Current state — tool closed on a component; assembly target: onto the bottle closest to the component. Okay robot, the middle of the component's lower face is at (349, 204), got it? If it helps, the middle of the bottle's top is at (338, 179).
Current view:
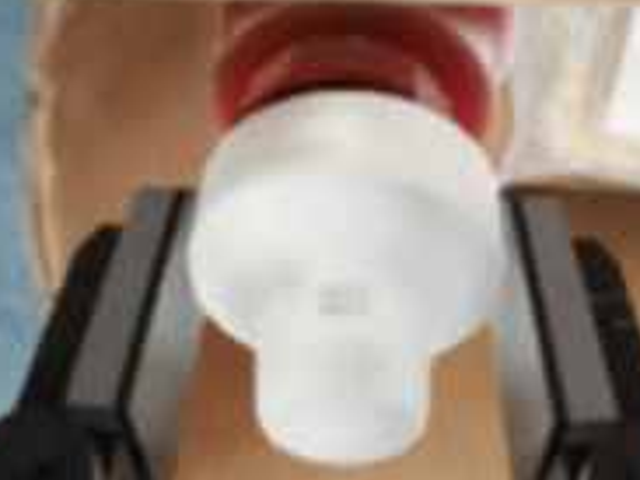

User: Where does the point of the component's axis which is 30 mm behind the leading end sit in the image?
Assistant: (342, 389)

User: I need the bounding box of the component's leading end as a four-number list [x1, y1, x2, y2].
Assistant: [203, 88, 496, 293]

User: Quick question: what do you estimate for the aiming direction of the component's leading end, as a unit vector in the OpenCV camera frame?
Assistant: [-0.02, -0.65, 0.76]

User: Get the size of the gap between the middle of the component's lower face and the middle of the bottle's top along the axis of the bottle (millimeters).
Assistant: 6 mm

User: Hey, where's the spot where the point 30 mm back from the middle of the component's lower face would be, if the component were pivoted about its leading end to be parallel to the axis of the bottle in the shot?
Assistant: (329, 349)

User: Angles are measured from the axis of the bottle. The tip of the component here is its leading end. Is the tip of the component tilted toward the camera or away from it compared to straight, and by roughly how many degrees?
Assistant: Toward the camera, 13°

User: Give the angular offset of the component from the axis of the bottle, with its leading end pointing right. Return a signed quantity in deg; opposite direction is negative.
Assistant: -4

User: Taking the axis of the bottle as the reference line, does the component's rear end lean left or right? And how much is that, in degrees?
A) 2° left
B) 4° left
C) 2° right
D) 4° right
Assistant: D

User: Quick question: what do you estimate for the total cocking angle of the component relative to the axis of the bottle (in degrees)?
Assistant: 14°
